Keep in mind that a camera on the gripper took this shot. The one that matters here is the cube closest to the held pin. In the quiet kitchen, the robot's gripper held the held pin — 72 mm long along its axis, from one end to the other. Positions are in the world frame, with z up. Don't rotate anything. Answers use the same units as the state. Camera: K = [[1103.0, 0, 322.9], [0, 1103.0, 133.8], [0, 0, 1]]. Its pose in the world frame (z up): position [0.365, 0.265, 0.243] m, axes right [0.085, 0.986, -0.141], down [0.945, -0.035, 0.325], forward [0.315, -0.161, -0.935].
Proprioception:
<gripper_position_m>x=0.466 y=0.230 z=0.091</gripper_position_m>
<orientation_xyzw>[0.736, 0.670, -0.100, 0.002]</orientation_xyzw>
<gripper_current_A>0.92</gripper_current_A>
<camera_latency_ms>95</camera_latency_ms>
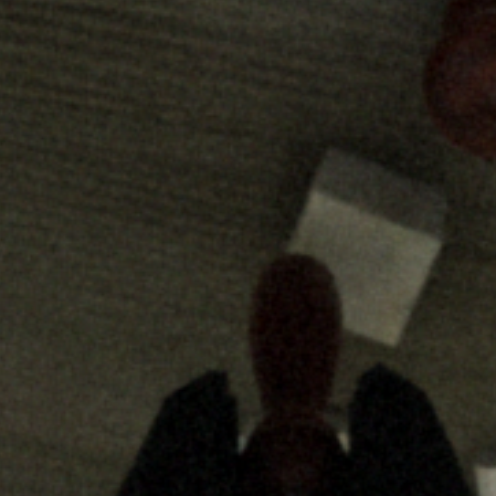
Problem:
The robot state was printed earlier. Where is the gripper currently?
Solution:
x=0.466 y=0.230 z=0.091
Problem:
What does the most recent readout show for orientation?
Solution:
[0.736, 0.670, -0.100, 0.002]
